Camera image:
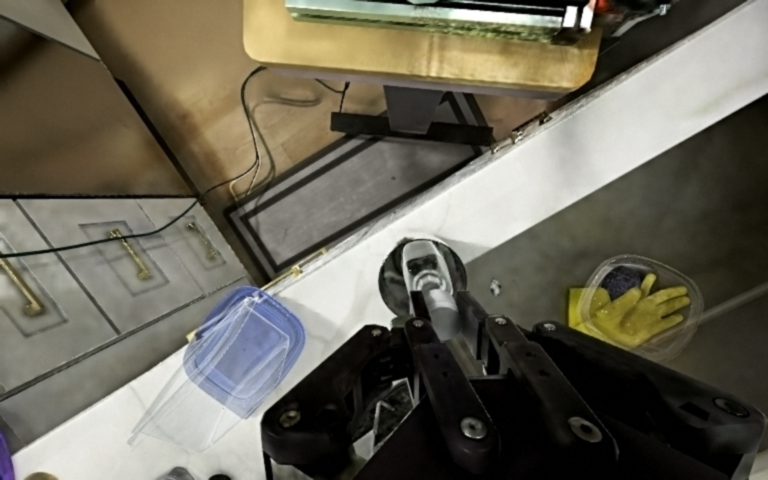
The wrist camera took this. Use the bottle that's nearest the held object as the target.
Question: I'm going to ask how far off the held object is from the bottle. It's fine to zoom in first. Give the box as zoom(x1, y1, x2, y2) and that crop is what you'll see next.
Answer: zoom(390, 250, 490, 350)
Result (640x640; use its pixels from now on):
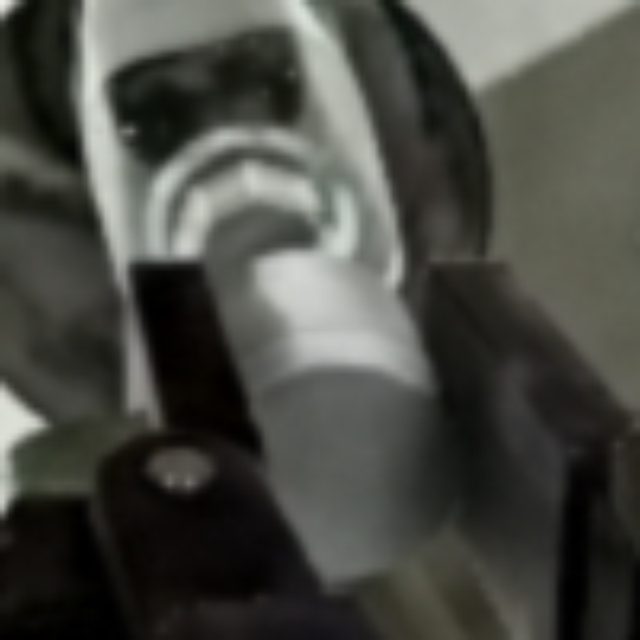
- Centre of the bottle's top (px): (263, 267)
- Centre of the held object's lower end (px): (293, 353)
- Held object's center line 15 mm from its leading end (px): (326, 450)
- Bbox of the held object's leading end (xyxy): [174, 248, 414, 453]
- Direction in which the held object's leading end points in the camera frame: [-0.02, -0.35, 0.94]
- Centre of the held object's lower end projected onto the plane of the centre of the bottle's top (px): (268, 272)

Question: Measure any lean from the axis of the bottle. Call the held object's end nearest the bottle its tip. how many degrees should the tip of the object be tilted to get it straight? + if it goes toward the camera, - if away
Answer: -13°

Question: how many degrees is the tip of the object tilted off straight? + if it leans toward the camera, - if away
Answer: +13°

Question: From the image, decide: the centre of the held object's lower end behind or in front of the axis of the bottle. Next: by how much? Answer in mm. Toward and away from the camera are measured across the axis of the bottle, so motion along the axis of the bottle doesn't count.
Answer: Behind, 0.7 mm
